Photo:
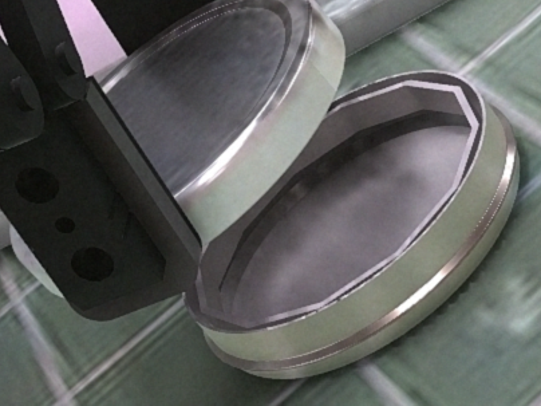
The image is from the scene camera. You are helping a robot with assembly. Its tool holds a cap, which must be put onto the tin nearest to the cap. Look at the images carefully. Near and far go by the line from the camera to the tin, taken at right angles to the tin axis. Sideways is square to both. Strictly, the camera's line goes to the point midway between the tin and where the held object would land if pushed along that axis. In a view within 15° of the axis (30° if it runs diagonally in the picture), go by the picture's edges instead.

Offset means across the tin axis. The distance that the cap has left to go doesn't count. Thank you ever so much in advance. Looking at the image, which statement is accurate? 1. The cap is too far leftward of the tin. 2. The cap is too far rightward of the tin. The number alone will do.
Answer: 1
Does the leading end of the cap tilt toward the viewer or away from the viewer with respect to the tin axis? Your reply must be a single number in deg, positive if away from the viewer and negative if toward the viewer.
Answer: -1.3
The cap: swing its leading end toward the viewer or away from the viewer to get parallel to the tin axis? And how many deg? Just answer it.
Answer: Away, 1.3 degrees
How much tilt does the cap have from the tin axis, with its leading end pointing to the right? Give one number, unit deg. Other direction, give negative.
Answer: 2.6
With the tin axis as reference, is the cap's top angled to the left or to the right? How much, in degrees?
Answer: Left, 2.6 degrees
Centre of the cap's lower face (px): [190, 152]
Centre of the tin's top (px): [330, 195]
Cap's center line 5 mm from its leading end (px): [171, 132]
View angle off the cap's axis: 67.1 degrees
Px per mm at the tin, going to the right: 5.7
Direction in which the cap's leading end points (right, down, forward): [0.57, 0.69, 0.43]
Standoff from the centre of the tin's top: 21.1 mm
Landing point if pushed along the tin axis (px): [259, 236]
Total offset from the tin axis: 15.1 mm
